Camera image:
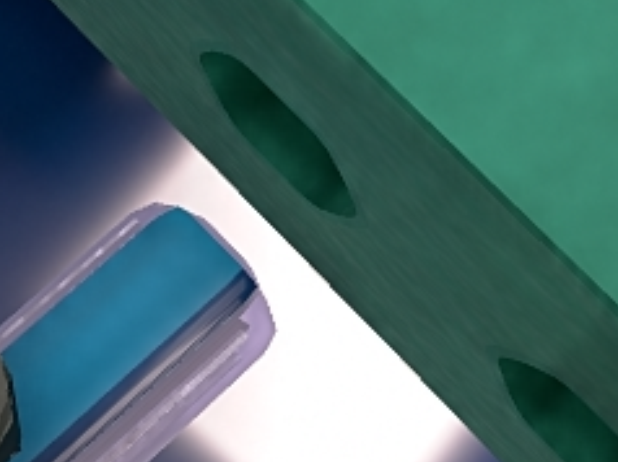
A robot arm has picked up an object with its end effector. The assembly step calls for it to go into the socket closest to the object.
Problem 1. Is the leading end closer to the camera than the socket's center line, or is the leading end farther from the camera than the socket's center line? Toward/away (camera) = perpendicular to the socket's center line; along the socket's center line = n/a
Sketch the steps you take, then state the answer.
Leading end at (226, 256), socket at (276, 134)
Gap along the axis ≈ 16.9 mm
Pushed straight in, it lands at (329, 164)
Its miss has a component of 19.3 px closer to the camera
Scale that way ≈ 1.97 px/mm
Offset = 19.3 / 1.97 = 9.8 mm
Answer: closer
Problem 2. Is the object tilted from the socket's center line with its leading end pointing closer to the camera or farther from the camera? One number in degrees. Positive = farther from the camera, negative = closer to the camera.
+4
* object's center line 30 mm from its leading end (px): (35, 427)
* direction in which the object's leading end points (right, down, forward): [0.73, -0.63, 0.27]
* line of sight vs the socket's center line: 76°
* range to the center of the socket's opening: 21.8 cm
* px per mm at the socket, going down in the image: 7.9
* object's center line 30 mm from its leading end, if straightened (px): (35, 428)
